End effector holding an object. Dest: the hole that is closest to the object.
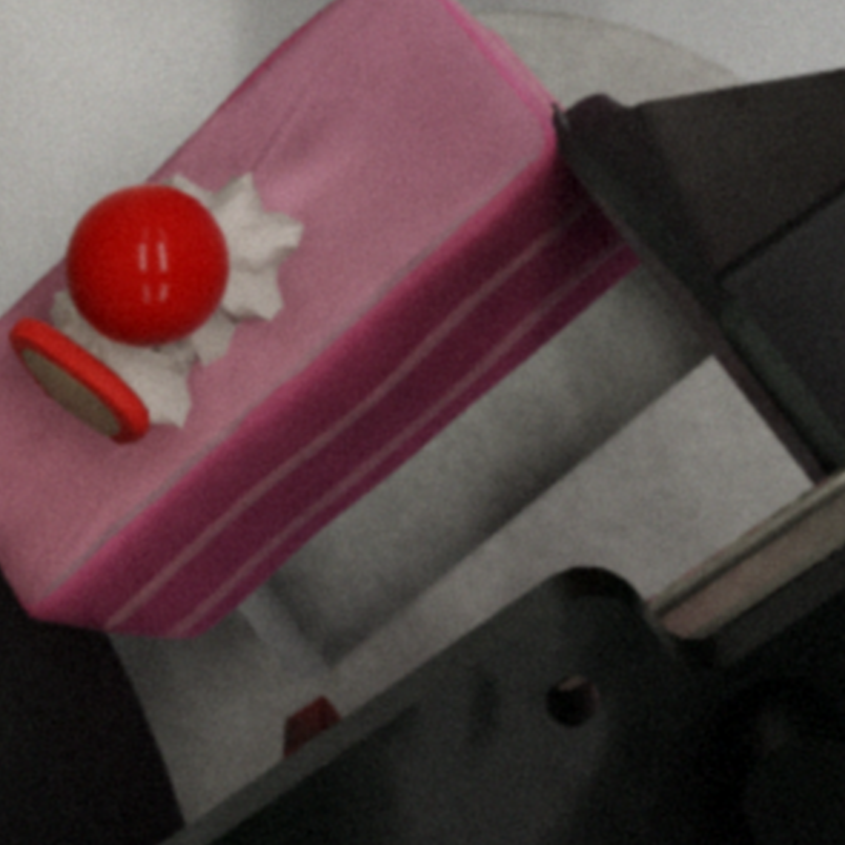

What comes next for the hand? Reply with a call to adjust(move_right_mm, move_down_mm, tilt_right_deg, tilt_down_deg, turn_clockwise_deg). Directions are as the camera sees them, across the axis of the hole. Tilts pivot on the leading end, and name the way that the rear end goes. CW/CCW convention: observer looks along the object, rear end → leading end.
adjust(-2.2, -2.6, 4, -9, -2)

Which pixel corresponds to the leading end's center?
(348, 350)

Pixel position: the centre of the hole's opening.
(444, 427)

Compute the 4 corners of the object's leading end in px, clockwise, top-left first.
(65, 459), (508, 47), (673, 234), (195, 663)

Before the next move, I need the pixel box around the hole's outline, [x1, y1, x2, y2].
[175, 168, 734, 709]

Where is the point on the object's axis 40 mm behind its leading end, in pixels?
(166, 288)

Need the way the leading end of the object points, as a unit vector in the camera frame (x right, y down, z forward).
[0.38, 0.25, 0.89]

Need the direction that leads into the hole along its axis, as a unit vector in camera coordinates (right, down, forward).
[0.32, 0.40, 0.86]

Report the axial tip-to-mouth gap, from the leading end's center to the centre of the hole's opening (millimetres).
42.0 mm

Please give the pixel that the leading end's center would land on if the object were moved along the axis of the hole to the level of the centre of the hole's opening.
(460, 446)

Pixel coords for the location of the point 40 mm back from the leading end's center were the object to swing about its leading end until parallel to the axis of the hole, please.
(195, 218)
